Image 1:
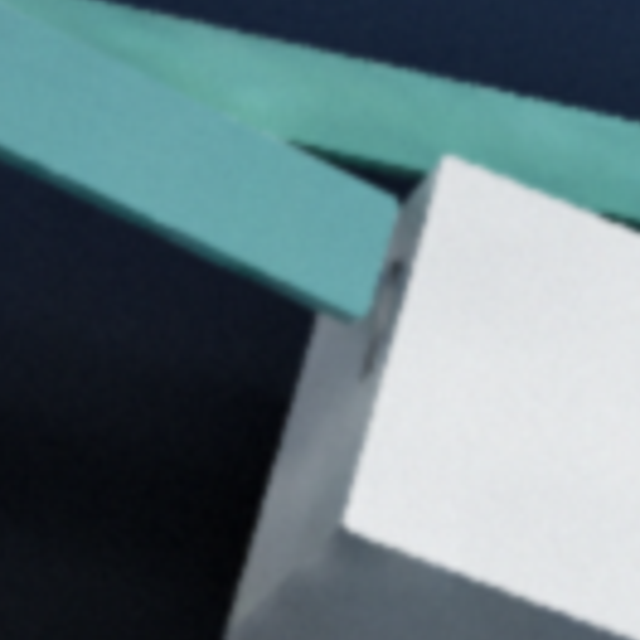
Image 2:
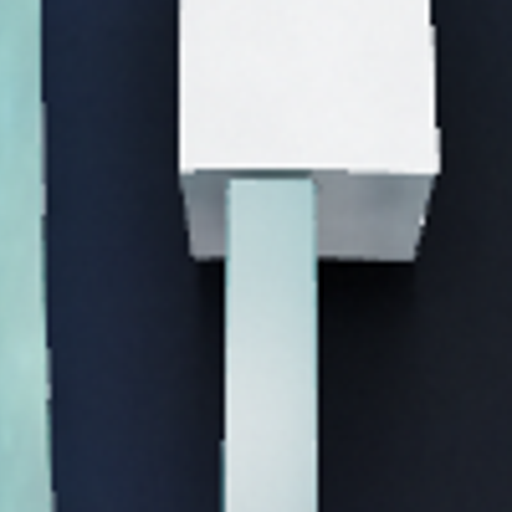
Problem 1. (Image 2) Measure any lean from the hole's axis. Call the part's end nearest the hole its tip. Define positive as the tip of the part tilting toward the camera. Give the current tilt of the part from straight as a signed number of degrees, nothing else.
-7
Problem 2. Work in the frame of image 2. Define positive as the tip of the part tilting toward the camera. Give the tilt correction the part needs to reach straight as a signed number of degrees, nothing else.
7
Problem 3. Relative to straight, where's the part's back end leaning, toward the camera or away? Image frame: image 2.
It's leaning toward the camera.
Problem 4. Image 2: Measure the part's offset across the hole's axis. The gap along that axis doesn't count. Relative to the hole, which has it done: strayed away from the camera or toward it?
toward
